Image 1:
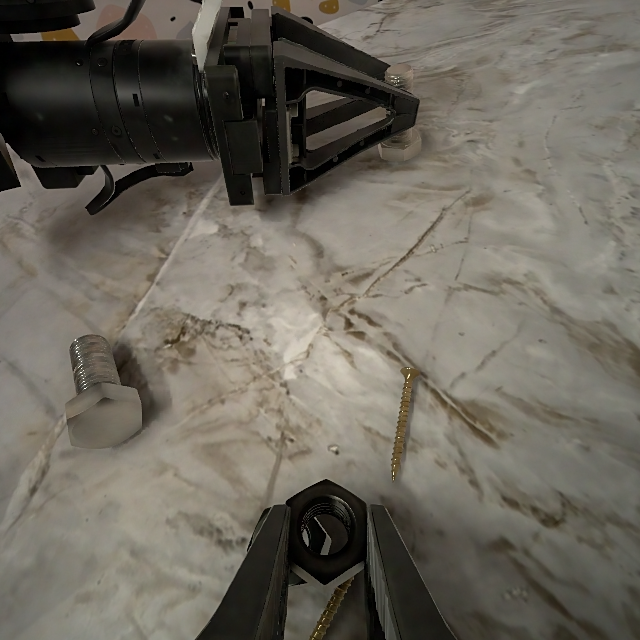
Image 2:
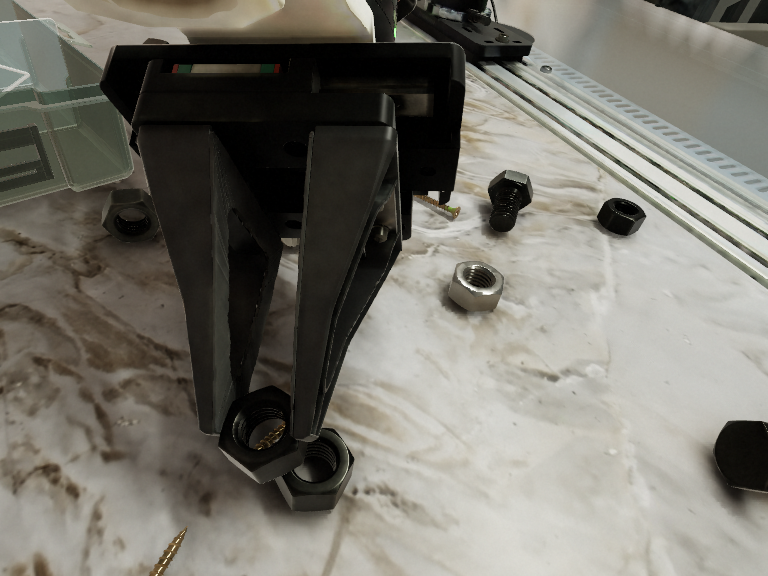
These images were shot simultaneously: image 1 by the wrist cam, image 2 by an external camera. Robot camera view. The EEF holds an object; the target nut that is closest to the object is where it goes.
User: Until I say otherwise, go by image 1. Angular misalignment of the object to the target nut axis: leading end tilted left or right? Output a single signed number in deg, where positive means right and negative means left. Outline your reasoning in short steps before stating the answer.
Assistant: Leading end at [325, 540]
10 mm back along its center line: [325, 528]
If it were straight, that would be at [319, 534]
The difference has a component of 6.4 px right
At about 4.01 px/mm, that's 6.4 / 4.01 = 1.6 mm
Its rear end leans asin(1.6 / 10) = 9° that way, so its leading end points left
=> -9

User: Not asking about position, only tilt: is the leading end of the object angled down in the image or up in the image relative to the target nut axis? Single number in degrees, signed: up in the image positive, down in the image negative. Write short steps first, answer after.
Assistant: Leading end at [325, 540]
10 mm back along its center line: [325, 528]
If it were straight, that would be at [319, 534]
The difference has a component of 6.3 px up in the image
At about 4.59 px/mm, that's 6.3 / 4.59 = 1.4 mm
Its rear end leans asin(1.4 / 10) = 8° that way, so its leading end points down in the image
=> -8

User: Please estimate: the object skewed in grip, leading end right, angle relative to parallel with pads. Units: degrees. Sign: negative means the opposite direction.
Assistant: 0

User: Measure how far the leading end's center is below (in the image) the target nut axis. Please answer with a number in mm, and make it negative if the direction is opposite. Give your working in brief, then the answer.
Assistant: Leading end at [325, 540], target nut at [285, 543]
Gap along the axis ≈ 6.6 mm
Pushed straight on, it lands at [328, 543]
Its miss has a component of 1.4 px down in the image
Scale that way ≈ 4.08 px/mm
Offset = 1.4 / 4.08 = 0.3 mm
=> 0.3
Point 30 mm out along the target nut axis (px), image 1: [253, 524]
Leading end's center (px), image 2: [271, 441]
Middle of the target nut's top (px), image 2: [315, 458]
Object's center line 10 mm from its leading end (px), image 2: [263, 427]
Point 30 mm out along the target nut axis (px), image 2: [319, 401]
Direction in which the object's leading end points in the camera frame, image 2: [0.03, 0.63, 0.77]
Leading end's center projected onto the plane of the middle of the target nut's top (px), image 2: [272, 452]

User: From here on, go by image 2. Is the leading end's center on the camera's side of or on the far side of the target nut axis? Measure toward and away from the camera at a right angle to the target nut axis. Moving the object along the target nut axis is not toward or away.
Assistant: Far side

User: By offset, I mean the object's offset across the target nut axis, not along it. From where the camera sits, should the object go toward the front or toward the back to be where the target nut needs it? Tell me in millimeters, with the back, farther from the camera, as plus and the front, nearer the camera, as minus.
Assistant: -2.5 mm

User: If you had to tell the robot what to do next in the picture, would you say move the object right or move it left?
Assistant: I'd say move it right.
